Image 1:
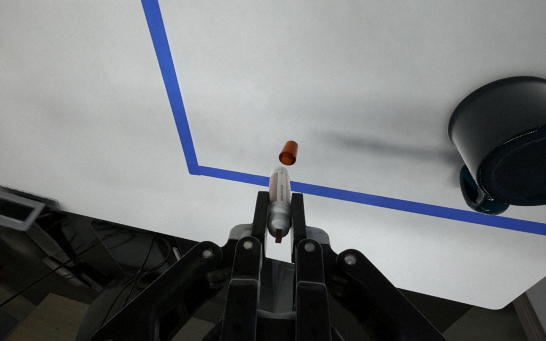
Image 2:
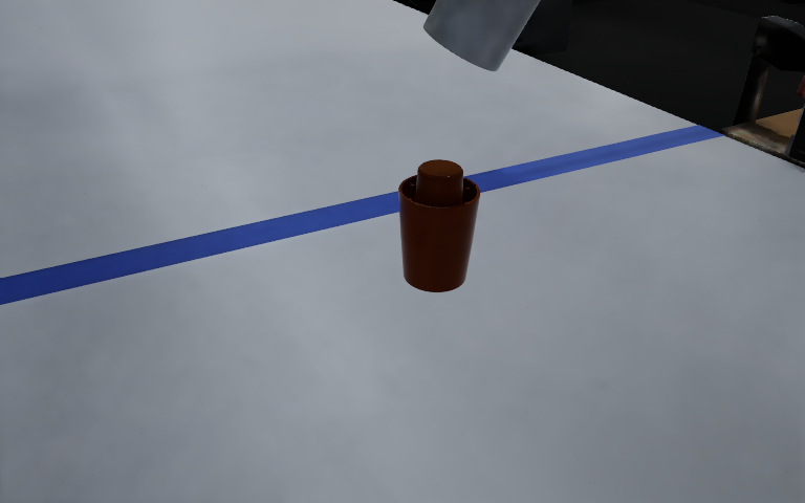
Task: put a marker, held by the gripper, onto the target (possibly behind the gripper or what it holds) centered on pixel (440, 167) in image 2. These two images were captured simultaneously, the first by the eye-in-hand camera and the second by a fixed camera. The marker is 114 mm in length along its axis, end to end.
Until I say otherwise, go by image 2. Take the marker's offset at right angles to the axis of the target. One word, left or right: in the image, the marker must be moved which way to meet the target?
left
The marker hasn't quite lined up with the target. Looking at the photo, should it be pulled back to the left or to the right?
It should be pulled back to the left.
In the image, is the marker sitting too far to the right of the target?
Yes
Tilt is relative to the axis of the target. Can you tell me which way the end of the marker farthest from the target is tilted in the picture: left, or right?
Right
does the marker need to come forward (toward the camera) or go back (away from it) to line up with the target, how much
forward, 2.3 mm
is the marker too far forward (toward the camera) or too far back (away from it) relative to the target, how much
too far back, 2.3 mm
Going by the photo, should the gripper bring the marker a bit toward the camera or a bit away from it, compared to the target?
A bit toward the camera, 2.3 mm.
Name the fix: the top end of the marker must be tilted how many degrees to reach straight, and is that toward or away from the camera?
4 degrees toward the camera
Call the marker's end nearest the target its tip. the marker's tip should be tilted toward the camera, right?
no
